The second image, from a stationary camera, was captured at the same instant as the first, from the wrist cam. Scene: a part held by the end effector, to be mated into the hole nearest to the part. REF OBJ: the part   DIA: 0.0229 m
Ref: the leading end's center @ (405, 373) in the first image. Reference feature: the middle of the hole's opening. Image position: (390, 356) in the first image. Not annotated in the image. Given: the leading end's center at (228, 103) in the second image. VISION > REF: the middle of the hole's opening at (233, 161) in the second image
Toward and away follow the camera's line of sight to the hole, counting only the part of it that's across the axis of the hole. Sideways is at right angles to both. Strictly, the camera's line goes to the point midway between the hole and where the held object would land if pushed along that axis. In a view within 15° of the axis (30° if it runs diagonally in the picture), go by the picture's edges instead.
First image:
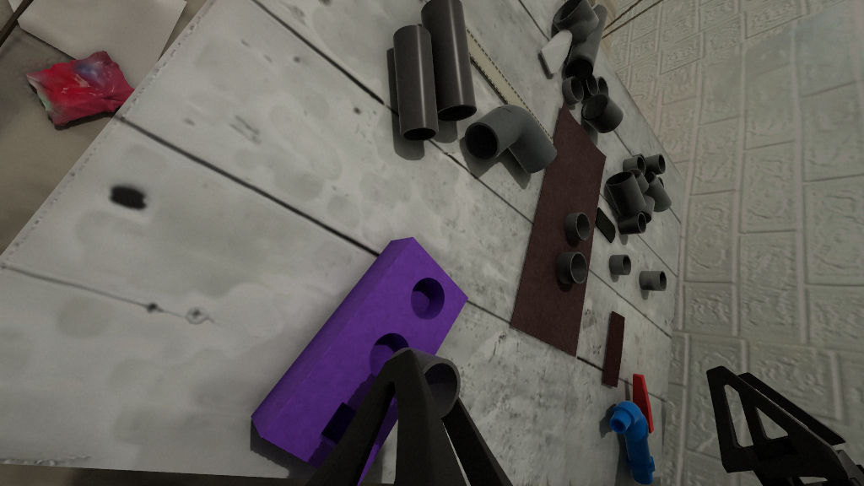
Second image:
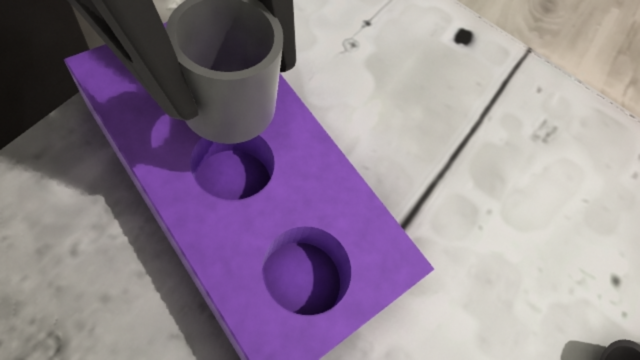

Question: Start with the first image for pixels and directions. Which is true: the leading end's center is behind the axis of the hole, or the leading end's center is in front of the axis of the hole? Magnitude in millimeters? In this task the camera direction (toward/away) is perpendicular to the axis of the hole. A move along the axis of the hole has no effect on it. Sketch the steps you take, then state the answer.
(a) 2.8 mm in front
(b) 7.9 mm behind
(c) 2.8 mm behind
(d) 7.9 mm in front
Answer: The first image: leading end at (405, 373), hole at (390, 356)
The second image: leading end at (228, 103), hole at (233, 161)
Let g be the gap along the axis, d the offset away from the first image's camera, and s the offset downward in the first image
s ≈ 4.2 mm
In the first image it looks 9.2 mm out along the axis: 0.54 g + 0.84 d - 0.02 s = 9.2
In the second image it looks 14.5 mm out along the axis: 0.47 g - 0.61 d + 0.64 s = 14.5
Solving: g = 21.5 mm, d = -2.8 mm
Answer: a
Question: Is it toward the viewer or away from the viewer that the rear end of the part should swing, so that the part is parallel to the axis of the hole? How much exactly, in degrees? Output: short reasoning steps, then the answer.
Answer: If it were straight, the part would be seen about 36° from end-on
It's seen about 36° from end-on
Its rear end leans 36 - 36 = 0°
Answer: 0 deg
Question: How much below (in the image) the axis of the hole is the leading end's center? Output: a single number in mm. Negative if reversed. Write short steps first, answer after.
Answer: Leading end at (405, 373), hole at (390, 356)
Gap along the axis ≈ 21.5 mm
Pushed straight in, it lands at (382, 363)
Its miss has a component of 8.9 px toward the bottom of the picture
Scale that way ≈ 2.11 px/mm
Offset = 8.9 / 2.11 = 4.2 mm
Answer: 4.2
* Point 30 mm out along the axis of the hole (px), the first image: (424, 370)
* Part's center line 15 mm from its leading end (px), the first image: (425, 382)
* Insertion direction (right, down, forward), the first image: [-0.60, 0.08, 0.80]
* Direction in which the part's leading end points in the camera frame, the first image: [-0.61, 0.07, 0.79]
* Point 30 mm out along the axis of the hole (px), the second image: (232, 99)
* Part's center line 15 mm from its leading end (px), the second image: (226, 63)
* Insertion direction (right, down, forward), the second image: [-0.17, 0.43, 0.89]
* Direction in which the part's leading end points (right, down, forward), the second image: [-0.16, 0.43, 0.89]
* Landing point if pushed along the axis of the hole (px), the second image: (229, 146)
